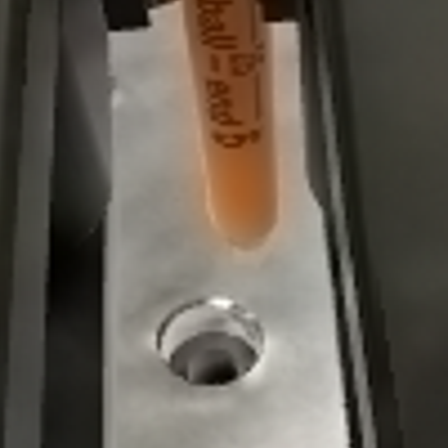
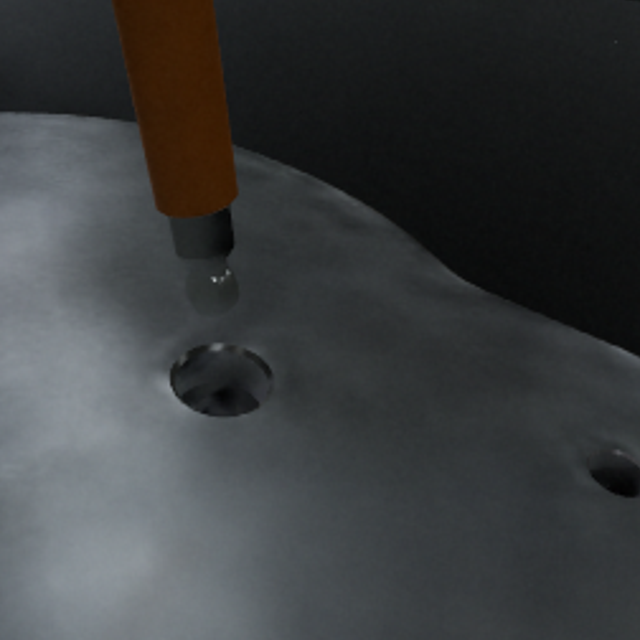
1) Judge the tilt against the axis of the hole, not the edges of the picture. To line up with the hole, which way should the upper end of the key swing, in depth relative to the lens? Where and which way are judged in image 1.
Away from the lens
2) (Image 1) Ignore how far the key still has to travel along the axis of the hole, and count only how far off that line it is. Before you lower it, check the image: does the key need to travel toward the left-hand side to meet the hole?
Yes
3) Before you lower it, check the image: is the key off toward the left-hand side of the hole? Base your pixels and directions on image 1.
No
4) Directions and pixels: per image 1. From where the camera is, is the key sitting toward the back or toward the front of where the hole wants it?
back
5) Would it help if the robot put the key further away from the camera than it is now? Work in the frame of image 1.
No
